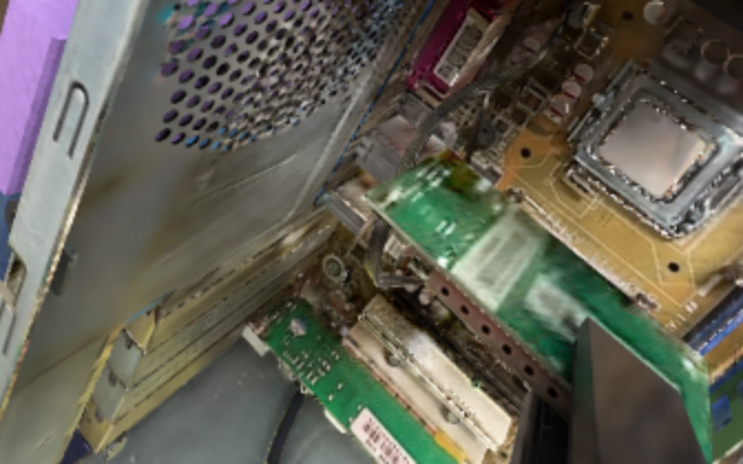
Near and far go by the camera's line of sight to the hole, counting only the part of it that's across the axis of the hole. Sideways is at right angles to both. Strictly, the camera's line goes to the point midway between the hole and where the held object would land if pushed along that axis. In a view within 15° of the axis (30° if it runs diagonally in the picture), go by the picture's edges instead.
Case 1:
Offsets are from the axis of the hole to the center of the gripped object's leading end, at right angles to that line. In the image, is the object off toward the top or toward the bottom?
Top
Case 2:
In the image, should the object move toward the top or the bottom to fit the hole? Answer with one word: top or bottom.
bottom
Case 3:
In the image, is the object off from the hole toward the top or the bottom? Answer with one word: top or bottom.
top
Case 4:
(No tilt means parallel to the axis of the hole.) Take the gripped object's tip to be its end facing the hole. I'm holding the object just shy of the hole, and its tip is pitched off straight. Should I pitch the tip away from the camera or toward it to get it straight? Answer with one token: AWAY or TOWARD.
TOWARD
